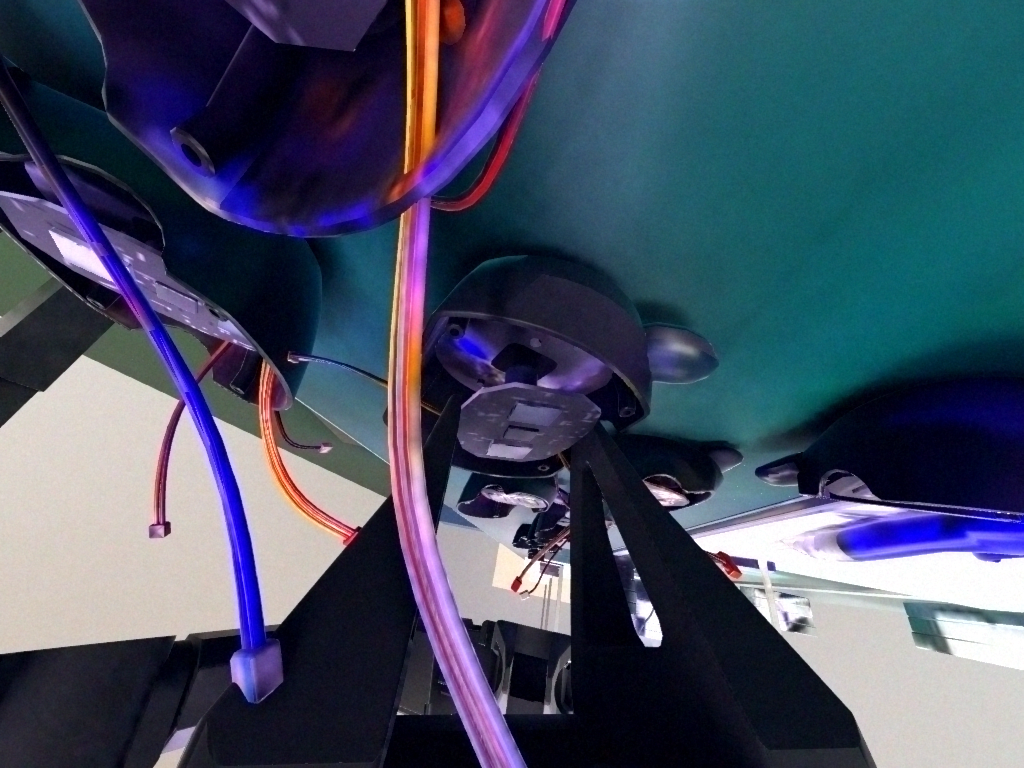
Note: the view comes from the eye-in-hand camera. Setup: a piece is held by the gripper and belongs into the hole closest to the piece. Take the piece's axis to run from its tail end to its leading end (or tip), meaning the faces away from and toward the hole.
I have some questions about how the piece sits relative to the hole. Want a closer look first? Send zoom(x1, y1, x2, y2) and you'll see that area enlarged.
zoom(440, 280, 620, 460)
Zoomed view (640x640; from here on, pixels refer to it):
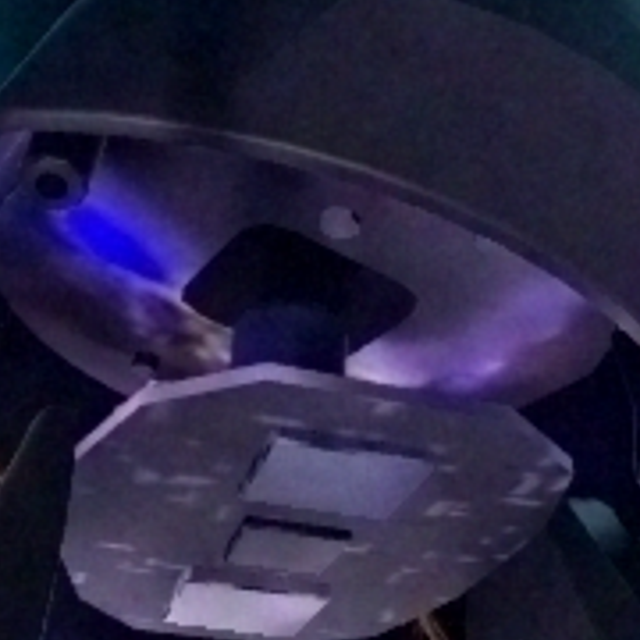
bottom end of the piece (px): (289,324)
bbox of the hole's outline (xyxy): [167, 212, 435, 372]
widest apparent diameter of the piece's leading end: 113 px
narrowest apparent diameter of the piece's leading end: 59 px
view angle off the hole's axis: 57°
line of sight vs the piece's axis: 59°
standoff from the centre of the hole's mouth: 3.2 mm
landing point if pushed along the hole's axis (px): (294,299)
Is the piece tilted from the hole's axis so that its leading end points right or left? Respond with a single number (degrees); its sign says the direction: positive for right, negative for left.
-7
